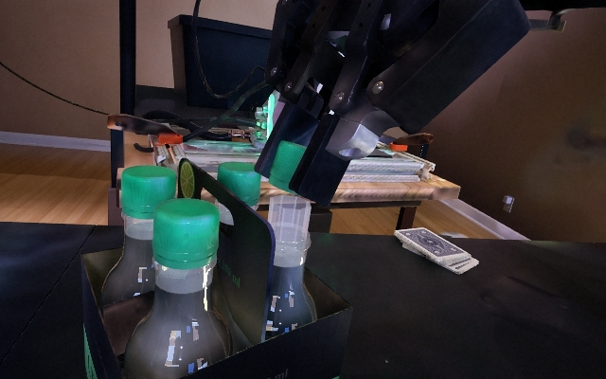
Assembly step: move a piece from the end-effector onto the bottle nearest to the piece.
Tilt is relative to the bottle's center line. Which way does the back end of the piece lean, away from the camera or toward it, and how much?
Away from the camera, 8 degrees.
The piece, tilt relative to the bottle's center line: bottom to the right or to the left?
left
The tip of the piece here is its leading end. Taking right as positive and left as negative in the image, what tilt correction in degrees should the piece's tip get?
10°
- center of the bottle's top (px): (290, 202)
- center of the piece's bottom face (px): (293, 189)
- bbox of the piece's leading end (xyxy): [268, 180, 318, 198]
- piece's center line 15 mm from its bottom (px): (302, 159)
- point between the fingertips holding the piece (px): (289, 189)
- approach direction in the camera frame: [-0.14, 0.94, 0.31]
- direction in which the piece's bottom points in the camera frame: [-0.30, 0.94, 0.16]
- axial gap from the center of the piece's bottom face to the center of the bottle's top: 0.69 cm
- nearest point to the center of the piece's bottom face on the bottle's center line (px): (292, 189)
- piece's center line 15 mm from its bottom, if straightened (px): (297, 159)
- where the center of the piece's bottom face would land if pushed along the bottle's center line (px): (291, 202)
